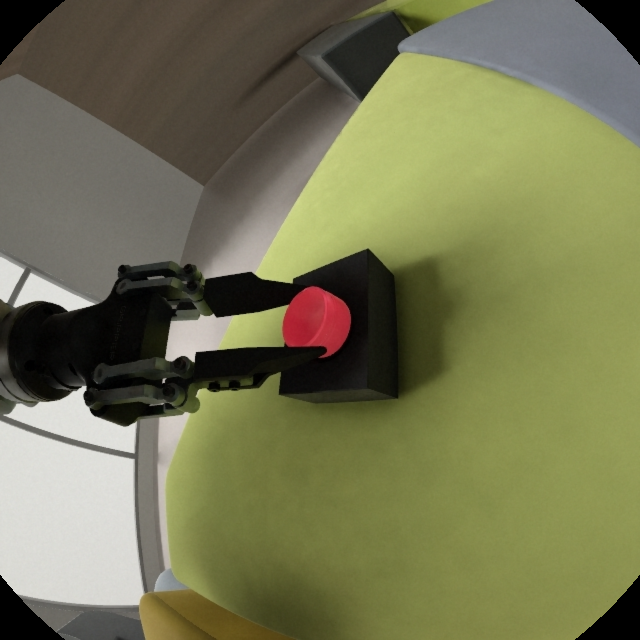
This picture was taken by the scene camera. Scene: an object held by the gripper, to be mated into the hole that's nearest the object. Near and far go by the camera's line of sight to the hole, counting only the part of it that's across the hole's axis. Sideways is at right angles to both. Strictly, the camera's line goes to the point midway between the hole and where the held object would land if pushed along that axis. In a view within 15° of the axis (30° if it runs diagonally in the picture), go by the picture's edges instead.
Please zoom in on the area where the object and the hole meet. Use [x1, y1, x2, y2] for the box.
[270, 270, 410, 410]
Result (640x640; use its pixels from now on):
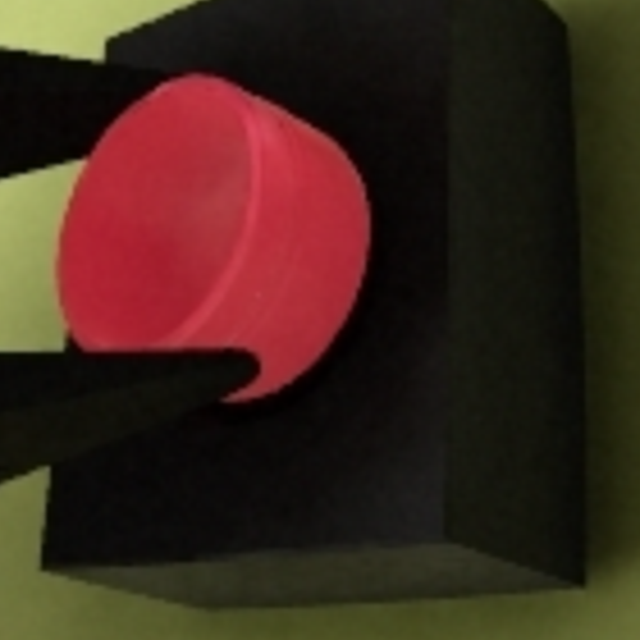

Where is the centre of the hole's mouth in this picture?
(254, 275)

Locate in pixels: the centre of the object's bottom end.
(268, 267)

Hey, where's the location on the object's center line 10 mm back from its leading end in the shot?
(205, 239)

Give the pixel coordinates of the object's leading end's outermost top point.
(329, 142)

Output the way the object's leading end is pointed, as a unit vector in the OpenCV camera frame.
[0.70, 0.32, 0.64]

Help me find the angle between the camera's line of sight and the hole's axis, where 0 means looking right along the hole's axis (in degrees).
45

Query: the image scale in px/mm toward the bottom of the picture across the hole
8.7

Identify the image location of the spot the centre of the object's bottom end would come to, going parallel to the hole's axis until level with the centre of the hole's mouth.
(276, 271)

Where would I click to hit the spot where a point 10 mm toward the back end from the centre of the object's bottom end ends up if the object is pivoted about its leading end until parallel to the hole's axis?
(211, 235)

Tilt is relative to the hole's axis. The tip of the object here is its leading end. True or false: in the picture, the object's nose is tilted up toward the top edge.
True

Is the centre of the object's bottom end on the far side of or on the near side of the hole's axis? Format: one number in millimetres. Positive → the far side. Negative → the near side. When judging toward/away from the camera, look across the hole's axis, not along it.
-2.8

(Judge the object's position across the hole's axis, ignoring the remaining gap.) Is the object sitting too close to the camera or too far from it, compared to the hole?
Too close
